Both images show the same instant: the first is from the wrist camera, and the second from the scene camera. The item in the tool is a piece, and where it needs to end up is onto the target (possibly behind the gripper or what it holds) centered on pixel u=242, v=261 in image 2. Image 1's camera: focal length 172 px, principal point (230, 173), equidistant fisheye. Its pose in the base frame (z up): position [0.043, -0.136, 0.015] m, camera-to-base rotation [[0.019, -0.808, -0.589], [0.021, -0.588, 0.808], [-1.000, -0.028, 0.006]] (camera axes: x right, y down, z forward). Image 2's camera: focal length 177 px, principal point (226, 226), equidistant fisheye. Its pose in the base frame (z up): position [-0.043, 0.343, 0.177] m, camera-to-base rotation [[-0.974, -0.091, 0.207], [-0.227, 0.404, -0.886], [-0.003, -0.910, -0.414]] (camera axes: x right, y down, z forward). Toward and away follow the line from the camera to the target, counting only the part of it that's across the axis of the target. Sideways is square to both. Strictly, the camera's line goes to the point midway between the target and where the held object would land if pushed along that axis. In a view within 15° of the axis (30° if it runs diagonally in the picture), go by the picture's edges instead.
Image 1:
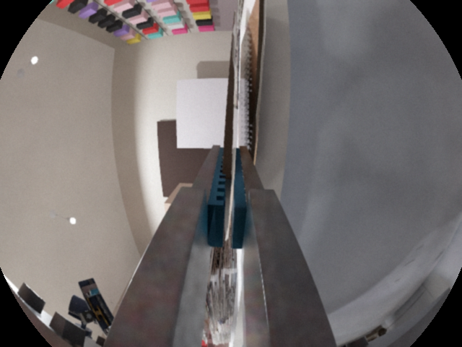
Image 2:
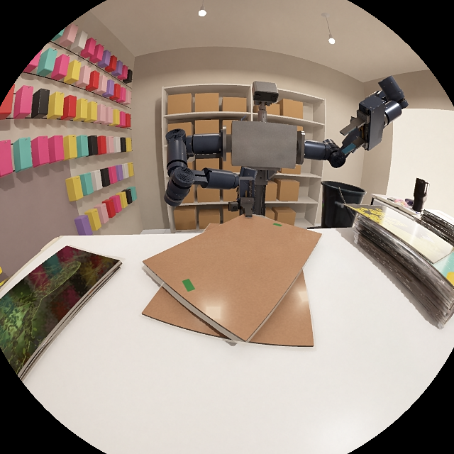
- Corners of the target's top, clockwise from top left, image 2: (210, 222), (293, 230), (314, 345), (140, 313)

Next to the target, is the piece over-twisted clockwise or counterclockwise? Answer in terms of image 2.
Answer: clockwise
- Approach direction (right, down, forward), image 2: [0.00, 0.91, 0.41]
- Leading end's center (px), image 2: (247, 248)

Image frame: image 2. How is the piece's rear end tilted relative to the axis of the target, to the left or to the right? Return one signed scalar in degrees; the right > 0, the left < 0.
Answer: -1

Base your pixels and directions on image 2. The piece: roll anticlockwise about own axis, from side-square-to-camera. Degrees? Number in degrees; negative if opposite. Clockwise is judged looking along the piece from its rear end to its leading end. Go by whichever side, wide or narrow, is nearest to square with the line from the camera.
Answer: -33
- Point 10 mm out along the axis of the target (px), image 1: (234, 104)
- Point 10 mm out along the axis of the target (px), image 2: (242, 256)
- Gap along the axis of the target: 11.7 mm
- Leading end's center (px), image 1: (233, 113)

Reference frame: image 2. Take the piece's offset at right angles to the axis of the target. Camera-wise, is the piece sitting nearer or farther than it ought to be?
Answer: farther

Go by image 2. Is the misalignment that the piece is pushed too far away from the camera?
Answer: Yes
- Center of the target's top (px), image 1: (241, 105)
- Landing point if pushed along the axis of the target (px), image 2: (247, 253)

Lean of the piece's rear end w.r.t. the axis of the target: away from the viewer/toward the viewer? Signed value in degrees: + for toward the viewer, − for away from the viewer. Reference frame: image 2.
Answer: -1
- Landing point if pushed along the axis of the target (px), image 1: (242, 113)

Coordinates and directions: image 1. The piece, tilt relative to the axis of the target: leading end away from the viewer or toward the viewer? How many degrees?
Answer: Away, 1°
